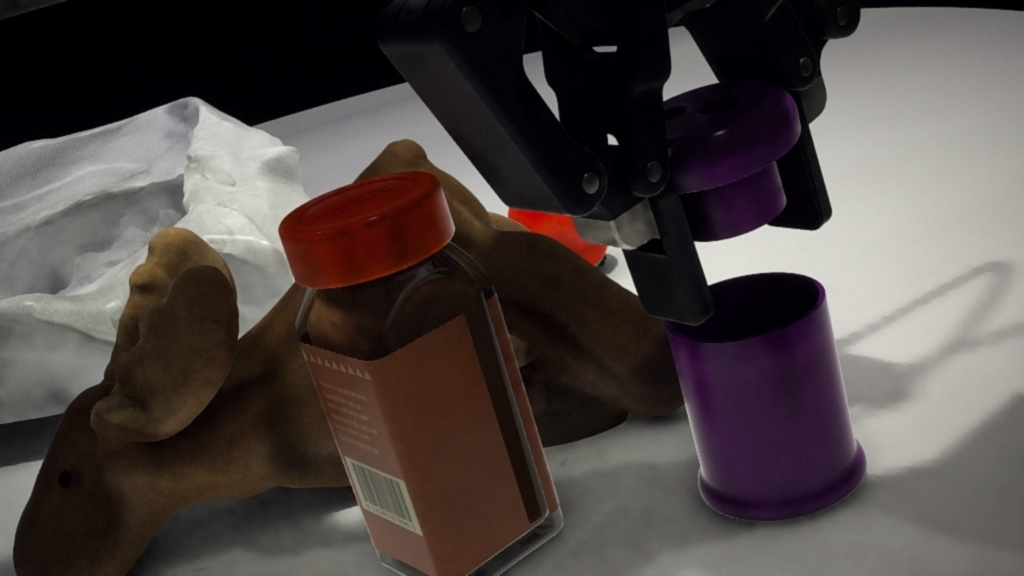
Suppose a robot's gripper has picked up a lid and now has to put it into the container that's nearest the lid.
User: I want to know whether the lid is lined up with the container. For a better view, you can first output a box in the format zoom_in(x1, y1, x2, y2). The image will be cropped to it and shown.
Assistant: zoom_in(570, 0, 980, 410)
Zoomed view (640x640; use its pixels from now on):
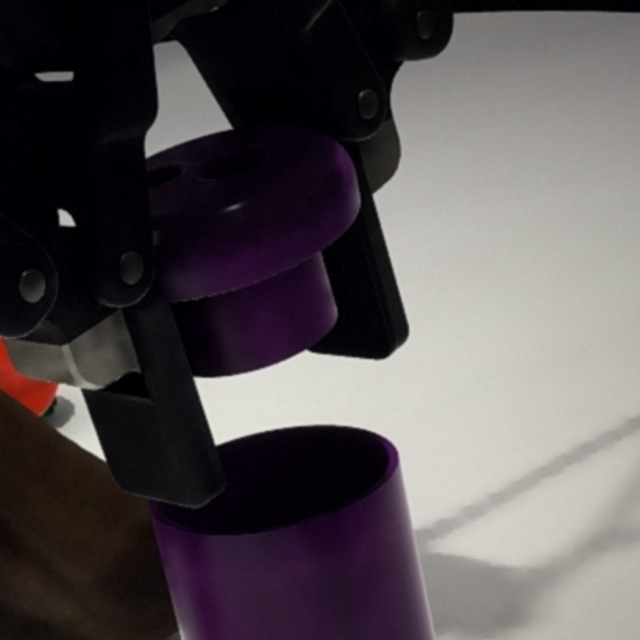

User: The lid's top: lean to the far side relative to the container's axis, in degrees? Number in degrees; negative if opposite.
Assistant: -4

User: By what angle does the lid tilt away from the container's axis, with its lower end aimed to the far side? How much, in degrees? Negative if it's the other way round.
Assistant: 4

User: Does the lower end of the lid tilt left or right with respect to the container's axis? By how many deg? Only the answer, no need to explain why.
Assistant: 4° right

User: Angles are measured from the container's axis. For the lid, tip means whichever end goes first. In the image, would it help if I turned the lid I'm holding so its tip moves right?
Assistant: No

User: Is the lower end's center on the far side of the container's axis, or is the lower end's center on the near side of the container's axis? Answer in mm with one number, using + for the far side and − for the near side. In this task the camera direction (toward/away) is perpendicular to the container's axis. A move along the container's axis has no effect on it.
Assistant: 2.1

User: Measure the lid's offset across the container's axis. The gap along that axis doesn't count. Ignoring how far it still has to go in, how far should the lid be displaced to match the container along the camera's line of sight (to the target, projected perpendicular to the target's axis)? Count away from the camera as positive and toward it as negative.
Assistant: -2.1 mm

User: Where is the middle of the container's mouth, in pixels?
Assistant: (271, 477)

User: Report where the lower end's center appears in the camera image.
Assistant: (250, 334)

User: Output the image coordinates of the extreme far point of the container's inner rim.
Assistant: (262, 434)

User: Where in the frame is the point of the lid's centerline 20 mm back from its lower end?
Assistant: (217, 226)

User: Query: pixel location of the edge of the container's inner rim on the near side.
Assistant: (281, 524)

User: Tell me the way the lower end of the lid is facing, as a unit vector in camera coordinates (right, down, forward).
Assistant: [0.34, 0.86, 0.39]

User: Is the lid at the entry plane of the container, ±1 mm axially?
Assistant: no

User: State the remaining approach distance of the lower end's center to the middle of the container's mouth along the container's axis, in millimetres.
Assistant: 25.0 mm

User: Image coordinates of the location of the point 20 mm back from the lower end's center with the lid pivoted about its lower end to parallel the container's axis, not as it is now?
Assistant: (225, 221)

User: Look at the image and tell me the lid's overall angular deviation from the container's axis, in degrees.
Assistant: 6
